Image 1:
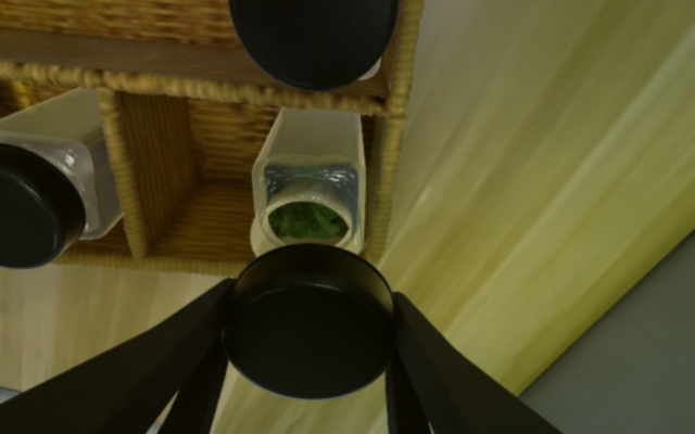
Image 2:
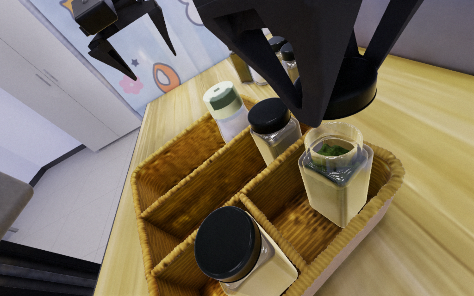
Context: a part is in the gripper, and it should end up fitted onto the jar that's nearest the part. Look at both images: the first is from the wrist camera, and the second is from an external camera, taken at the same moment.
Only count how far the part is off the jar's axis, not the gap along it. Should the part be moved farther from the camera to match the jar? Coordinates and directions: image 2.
No
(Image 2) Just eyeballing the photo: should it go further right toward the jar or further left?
It should go further left.
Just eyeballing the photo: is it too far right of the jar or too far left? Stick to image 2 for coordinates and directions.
It's too far right.
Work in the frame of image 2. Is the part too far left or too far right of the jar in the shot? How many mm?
Right, 2.3 mm
